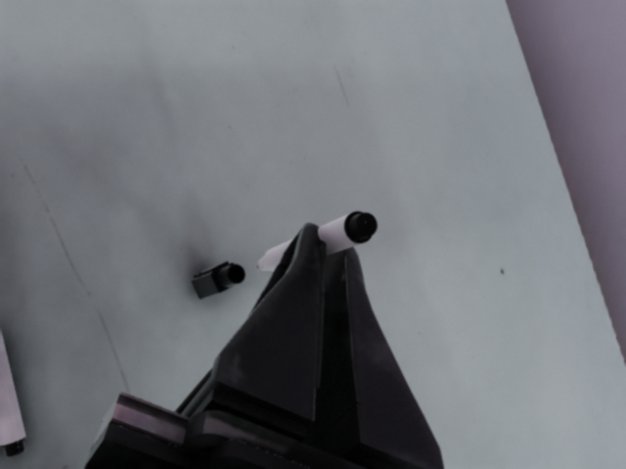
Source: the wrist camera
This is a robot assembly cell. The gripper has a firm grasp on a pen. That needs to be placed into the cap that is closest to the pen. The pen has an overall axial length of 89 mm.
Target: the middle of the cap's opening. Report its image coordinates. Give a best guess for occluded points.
[236, 273]

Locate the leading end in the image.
[258, 266]

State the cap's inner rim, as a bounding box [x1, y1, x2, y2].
[229, 265, 243, 281]

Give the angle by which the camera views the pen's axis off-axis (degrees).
21

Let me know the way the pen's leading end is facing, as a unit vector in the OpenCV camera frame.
[-0.42, 0.18, 0.89]

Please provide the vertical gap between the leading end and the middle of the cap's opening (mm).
26.5

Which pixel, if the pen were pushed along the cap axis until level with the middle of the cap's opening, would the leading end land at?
[230, 276]

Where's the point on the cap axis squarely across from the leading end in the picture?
[265, 263]

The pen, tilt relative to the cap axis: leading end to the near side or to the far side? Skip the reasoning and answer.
far side

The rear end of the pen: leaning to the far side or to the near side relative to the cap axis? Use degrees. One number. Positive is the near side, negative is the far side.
11

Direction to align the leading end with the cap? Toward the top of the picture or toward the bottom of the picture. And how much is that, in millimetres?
0.3 mm up

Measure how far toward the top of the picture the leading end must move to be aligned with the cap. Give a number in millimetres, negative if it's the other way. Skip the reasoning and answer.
0.3
